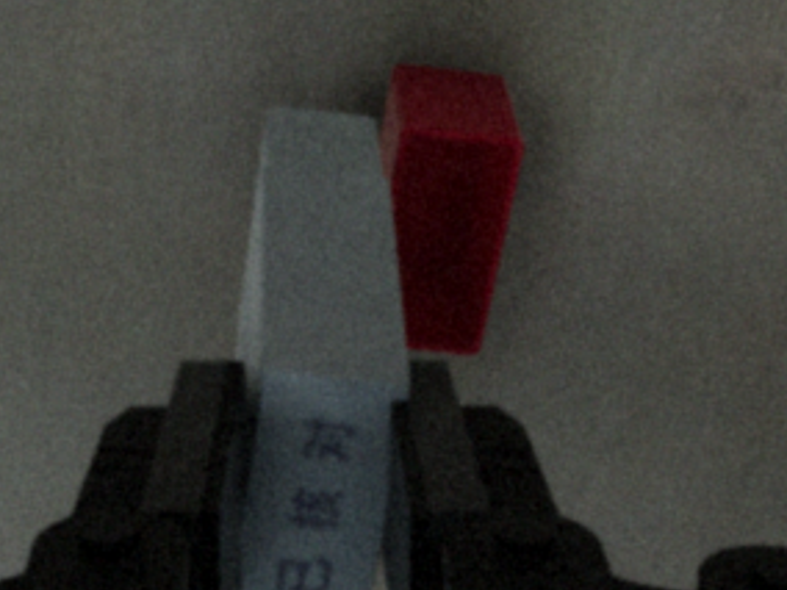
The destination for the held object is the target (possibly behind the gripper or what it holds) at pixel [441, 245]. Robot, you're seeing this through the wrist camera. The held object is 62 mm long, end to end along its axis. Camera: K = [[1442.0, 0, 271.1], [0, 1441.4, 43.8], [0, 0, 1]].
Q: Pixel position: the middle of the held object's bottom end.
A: (305, 221)
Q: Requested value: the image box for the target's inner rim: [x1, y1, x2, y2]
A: [370, 132, 518, 351]
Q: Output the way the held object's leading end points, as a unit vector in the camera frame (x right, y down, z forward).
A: [0.01, -0.37, 0.93]
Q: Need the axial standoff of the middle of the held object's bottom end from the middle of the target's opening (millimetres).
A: 3.0
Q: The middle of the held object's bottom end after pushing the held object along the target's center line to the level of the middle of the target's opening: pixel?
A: (305, 210)
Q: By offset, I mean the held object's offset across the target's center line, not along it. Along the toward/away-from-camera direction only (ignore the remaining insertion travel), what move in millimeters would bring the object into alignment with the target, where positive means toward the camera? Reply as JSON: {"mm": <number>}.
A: {"mm": -7.6}
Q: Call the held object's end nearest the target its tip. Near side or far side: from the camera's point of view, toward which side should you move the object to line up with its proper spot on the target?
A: Far side
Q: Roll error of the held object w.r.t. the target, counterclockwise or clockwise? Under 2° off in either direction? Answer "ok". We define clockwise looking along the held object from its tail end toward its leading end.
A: ok
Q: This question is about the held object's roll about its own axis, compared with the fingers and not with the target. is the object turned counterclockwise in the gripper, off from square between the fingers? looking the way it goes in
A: no
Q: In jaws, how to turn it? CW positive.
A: -8.0°
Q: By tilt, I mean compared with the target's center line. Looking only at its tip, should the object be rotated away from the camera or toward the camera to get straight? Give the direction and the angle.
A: Toward the camera, 2.3°
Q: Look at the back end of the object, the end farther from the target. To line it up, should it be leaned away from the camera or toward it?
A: Away
